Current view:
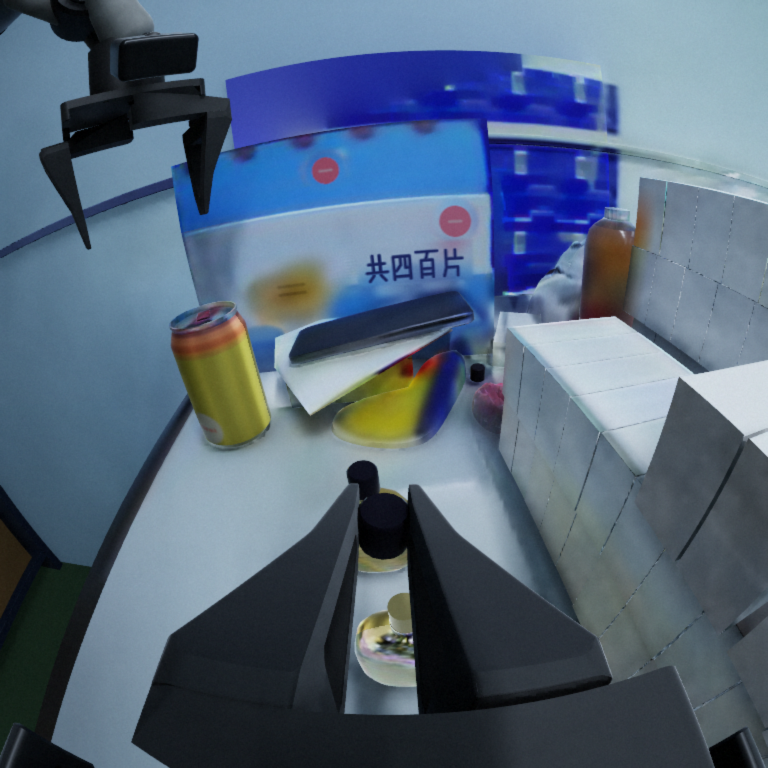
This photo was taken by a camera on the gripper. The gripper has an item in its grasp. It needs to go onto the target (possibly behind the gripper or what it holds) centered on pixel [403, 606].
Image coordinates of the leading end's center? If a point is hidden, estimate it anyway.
(383, 540)

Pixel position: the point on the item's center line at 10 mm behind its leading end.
(384, 519)

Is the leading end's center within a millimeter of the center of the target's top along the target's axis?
no

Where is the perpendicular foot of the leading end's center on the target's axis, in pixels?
(396, 555)

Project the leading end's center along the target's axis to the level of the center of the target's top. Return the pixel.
(393, 593)

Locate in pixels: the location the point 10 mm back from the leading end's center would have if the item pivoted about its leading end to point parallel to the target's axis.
(380, 519)

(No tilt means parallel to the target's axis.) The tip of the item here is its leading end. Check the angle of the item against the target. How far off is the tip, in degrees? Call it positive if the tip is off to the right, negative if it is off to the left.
-6°

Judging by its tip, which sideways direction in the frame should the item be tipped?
Right

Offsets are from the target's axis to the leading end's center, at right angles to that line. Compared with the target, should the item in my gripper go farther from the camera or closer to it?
It should go closer to the camera.

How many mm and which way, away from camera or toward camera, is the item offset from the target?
6.2 mm away from the camera.
